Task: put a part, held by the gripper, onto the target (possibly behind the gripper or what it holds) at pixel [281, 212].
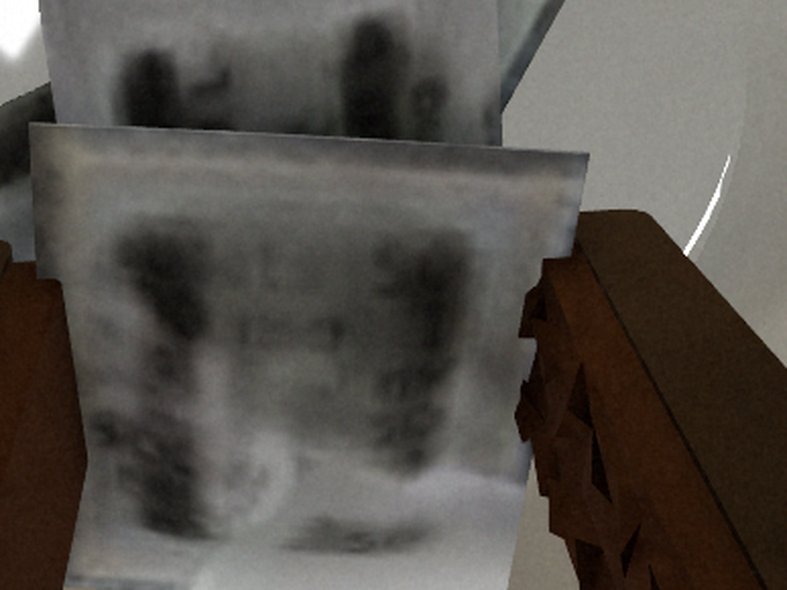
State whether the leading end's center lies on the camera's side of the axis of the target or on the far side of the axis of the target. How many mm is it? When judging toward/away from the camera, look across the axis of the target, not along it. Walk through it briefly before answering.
Leading end at (291, 371), target at (281, 212)
Gap along the axis ≈ 6.7 mm
Pushed straight on, it lands at (290, 312)
Its miss has a component of 100.4 px away from the camera
Scale that way ≈ 15.43 px/mm
Offset = 100.4 / 15.43 = 6.5 mm
Answer: far side, 6.5 mm
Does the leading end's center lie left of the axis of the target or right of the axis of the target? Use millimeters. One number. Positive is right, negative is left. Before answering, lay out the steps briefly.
Leading end at (291, 371), target at (281, 212)
Gap along the axis ≈ 6.7 mm
Pushed straight on, it lands at (290, 312)
Its miss has a component of 7.1 px right
Scale that way ≈ 17.0 px/mm
Offset = 7.1 / 17.0 = 0.4 mm
Answer: 0.4
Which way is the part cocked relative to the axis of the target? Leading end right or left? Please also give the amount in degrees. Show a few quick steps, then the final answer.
Leading end at (291, 371)
10 mm back along its center line: (297, 506)
If it were straight, that would be at (293, 482)
The difference has a component of 3.7 px right
At about 21.25 px/mm, that's 3.7 / 21.25 = 0.2 mm
Its rear end leans asin(0.2 / 10) = 1° that way, so its leading end points left
Answer: left, 1°
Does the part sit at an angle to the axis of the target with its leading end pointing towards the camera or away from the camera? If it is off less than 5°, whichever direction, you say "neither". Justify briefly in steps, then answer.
Leading end at (291, 371)
10 mm back along its center line: (297, 506)
If it were straight, that would be at (293, 482)
The difference has a component of 24.8 px away from the camera
At about 18.03 px/mm, that's 24.8 / 18.03 = 1.4 mm
Its rear end leans asin(1.4 / 10) = 8° that way, so its leading end points towards the camera
Answer: towards
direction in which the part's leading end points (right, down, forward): [0.01, -0.44, 0.90]
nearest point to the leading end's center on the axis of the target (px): (282, 263)
